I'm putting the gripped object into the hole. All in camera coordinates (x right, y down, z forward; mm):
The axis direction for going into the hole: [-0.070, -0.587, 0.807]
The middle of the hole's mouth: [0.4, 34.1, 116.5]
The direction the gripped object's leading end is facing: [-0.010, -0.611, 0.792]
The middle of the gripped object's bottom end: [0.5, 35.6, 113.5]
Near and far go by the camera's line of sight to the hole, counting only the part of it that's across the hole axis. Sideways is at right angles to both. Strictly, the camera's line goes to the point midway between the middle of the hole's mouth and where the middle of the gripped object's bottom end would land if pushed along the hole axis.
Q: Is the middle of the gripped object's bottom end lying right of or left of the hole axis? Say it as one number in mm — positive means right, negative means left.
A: -0.2
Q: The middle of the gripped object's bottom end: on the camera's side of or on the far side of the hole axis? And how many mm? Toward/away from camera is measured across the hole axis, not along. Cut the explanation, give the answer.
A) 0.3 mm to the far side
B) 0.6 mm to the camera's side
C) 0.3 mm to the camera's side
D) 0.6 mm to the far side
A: B
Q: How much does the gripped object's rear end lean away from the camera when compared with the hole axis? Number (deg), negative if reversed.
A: +1
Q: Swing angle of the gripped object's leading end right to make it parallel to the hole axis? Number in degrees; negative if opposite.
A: -4
